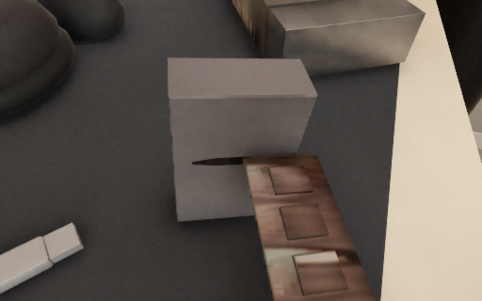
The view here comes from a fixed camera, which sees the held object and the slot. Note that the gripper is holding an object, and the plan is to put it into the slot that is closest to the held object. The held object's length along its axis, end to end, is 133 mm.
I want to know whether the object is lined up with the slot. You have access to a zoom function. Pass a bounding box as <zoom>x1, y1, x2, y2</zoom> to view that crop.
<zoom>110, 11, 400, 301</zoom>
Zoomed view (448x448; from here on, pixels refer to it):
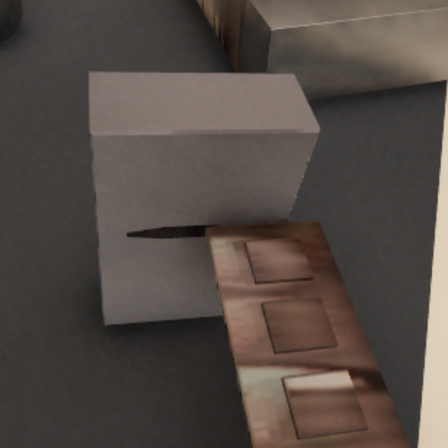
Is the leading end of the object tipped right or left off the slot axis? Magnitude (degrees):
0°
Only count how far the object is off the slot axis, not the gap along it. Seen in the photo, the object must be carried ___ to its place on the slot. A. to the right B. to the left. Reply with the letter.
B
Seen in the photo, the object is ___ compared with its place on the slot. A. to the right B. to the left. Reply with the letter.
A
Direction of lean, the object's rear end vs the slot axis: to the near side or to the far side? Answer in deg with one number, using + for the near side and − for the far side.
-1
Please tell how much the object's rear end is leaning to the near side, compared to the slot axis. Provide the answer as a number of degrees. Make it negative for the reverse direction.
-1
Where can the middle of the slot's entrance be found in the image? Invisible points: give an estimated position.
(187, 231)
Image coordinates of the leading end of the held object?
(262, 224)
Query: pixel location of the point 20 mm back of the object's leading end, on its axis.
(285, 297)
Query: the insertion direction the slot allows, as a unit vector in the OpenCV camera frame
[-0.15, -0.74, 0.65]
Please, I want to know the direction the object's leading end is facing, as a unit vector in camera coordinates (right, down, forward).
[-0.16, -0.76, 0.63]
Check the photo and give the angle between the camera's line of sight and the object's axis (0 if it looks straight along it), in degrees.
54°
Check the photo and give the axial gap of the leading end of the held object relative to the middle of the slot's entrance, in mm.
2 mm
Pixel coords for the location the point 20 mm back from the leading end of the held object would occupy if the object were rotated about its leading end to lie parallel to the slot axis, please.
(284, 296)
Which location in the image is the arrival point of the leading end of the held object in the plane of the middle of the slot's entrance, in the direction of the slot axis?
(261, 219)
